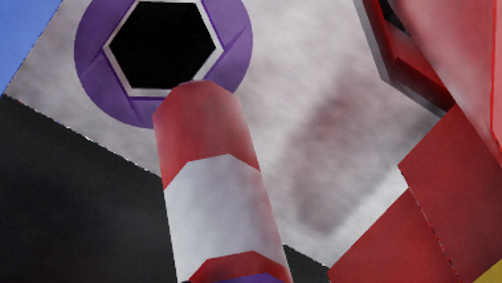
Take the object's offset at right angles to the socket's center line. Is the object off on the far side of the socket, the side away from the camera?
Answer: Yes

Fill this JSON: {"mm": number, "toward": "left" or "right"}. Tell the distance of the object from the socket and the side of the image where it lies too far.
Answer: {"mm": 3.0, "toward": "right"}

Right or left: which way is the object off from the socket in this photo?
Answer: It's off to the right.

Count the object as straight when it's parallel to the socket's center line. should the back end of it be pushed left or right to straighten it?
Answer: right
